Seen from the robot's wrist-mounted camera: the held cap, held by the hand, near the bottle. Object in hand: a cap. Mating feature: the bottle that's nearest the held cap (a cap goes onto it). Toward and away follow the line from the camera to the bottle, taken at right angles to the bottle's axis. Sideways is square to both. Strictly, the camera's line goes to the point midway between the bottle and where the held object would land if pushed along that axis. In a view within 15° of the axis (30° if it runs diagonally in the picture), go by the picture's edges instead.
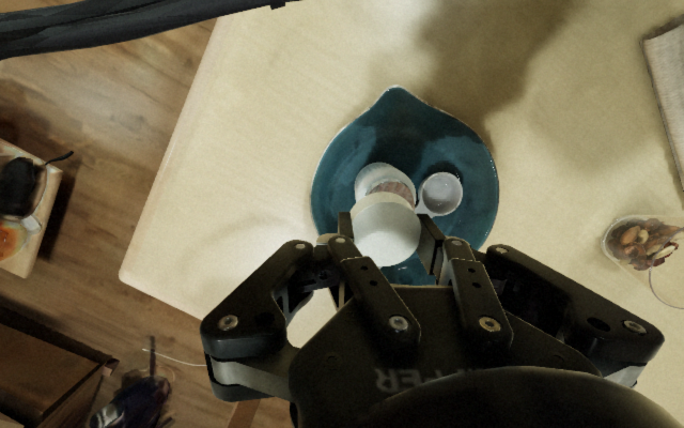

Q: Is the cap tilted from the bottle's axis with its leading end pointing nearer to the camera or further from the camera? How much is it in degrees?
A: 9 degrees nearer
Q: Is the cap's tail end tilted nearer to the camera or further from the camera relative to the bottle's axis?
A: Further
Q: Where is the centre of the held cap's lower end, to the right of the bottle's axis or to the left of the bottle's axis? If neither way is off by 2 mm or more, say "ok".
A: Left
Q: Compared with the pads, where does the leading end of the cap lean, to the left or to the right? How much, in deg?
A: 0 degrees
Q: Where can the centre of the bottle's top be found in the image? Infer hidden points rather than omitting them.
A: [390, 205]
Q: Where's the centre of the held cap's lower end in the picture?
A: [380, 223]
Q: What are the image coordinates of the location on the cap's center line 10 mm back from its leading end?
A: [383, 231]
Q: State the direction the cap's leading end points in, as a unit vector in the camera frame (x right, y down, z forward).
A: [-0.02, -0.41, 0.91]
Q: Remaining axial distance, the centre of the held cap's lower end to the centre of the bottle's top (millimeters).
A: Hard to tell at this size: roughly 15 to 37 mm. A closer look would settle it.
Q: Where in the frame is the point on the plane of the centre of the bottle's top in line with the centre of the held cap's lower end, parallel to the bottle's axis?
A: [376, 211]
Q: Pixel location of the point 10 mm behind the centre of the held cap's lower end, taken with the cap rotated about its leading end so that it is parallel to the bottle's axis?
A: [382, 228]
